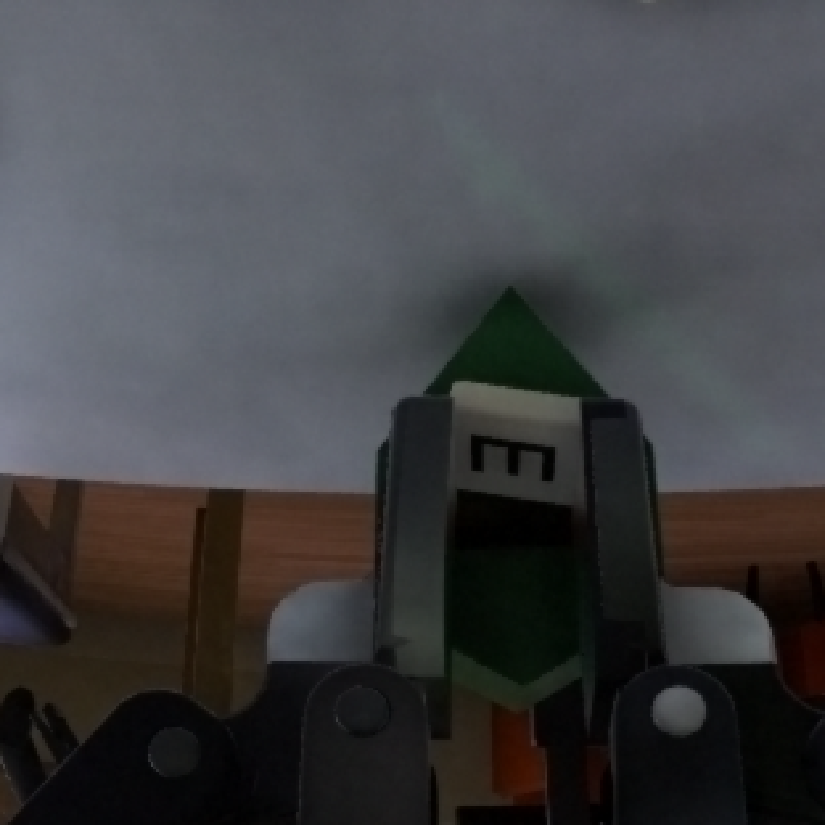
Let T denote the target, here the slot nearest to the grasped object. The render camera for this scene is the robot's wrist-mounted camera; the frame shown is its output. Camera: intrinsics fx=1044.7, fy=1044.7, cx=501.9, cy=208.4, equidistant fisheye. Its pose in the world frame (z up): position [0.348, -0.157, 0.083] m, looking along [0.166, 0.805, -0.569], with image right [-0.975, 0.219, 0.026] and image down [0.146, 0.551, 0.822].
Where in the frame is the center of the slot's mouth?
[518, 523]

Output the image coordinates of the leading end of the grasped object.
[519, 486]

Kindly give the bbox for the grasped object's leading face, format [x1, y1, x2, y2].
[449, 462, 589, 511]

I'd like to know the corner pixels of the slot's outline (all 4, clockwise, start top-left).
[444, 503], [590, 499], [593, 542], [444, 546]

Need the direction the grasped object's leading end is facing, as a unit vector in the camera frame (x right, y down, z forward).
[-0.01, 0.76, 0.66]

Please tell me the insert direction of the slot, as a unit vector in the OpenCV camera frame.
[-0.01, 0.57, 0.82]

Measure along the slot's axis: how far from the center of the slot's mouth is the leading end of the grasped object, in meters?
0.003 m

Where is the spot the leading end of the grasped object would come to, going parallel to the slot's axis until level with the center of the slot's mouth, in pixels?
[519, 493]

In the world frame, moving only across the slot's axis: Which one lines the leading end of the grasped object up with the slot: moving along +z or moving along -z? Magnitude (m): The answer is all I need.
+z, 0.004 m

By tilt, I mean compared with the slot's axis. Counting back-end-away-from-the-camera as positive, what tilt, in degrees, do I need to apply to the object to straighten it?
-14 degrees

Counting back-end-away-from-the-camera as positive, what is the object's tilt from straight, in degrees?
14 degrees

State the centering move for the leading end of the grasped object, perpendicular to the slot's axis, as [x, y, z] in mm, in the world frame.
[0.3, -0.1, 4.4]

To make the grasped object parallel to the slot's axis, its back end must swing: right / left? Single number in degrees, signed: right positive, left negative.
1

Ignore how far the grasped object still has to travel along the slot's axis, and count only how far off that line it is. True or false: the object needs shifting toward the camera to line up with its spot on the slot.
True

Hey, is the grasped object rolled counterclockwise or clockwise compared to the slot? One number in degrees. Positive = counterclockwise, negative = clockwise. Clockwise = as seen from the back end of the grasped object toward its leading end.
-12

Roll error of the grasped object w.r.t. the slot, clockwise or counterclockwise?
clockwise

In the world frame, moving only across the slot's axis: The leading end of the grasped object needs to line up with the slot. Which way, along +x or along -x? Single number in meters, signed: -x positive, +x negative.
0.000

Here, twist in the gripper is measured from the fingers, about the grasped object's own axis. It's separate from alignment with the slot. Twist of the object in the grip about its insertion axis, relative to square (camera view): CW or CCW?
CW

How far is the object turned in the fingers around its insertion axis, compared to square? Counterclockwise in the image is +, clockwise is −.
-11°

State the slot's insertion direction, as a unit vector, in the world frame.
[0.23, 0.97, 0.00]
